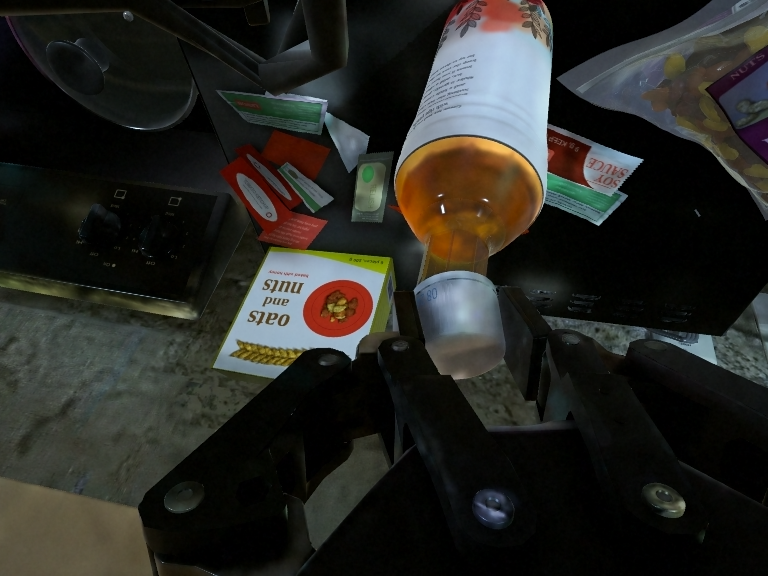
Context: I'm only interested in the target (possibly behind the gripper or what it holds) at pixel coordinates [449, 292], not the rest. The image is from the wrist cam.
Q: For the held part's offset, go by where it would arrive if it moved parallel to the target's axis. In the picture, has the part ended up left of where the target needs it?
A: No
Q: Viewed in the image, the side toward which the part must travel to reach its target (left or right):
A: Left
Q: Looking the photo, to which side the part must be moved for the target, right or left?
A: Left
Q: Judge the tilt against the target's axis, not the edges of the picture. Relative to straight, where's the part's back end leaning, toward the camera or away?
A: It's leaning toward the camera.
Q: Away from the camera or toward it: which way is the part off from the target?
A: toward
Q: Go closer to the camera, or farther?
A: Farther.
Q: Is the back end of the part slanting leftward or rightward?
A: It slants rightward.
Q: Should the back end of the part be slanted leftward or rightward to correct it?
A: It should be slanted leftward.
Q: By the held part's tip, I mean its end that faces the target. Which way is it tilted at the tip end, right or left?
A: left
